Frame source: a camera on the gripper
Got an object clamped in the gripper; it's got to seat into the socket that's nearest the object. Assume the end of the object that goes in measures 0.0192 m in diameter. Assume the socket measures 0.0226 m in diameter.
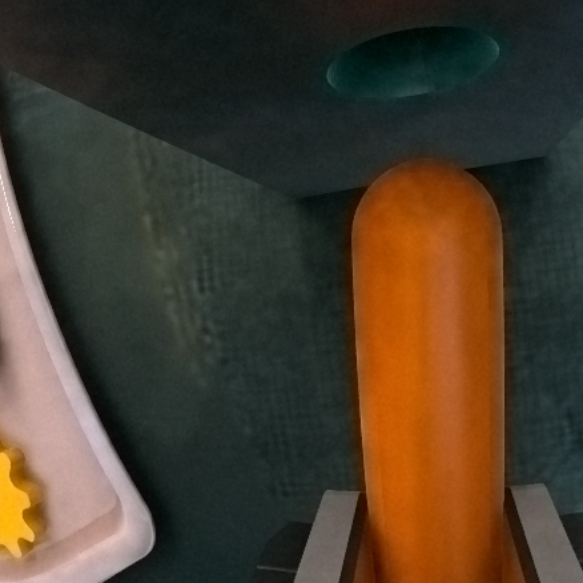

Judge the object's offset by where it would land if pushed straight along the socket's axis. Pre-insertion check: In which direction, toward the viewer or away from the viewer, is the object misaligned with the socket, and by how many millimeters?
Away from the viewer, 1.6 mm
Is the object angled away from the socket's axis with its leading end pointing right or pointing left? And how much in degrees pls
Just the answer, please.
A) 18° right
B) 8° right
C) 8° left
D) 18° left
B
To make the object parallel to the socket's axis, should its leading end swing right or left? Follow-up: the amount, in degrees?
8° left
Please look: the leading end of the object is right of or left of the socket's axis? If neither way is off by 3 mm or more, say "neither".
neither
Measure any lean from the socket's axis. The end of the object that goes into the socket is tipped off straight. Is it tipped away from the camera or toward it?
toward
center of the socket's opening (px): (413, 67)
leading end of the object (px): (425, 158)
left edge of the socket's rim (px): (327, 82)
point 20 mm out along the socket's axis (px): (439, 220)
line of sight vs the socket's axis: 68°
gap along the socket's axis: 11.9 mm
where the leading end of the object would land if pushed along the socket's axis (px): (410, 71)
